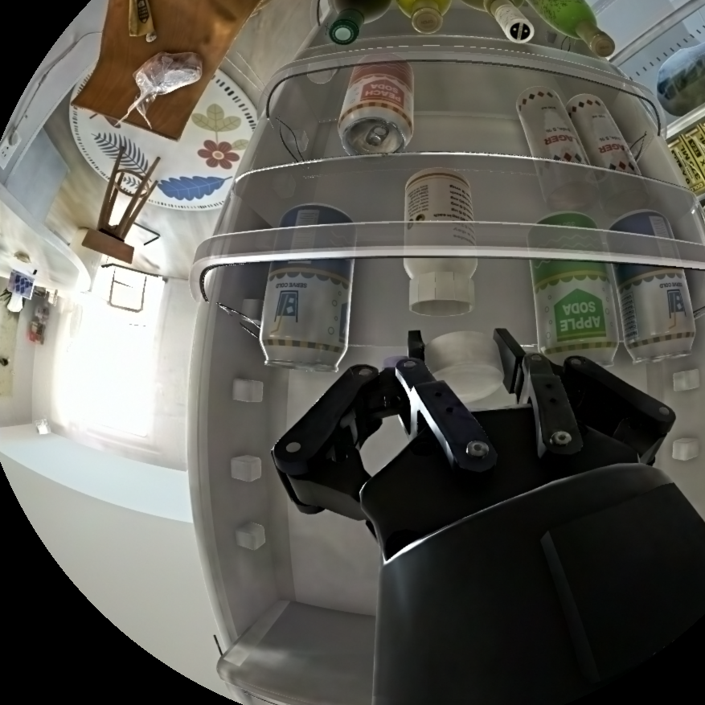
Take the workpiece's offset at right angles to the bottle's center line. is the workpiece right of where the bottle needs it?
yes
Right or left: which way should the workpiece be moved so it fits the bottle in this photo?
left
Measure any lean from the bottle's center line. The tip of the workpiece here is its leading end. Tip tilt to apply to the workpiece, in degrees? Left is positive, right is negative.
-6°
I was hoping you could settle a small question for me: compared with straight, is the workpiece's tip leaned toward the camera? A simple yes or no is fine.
No
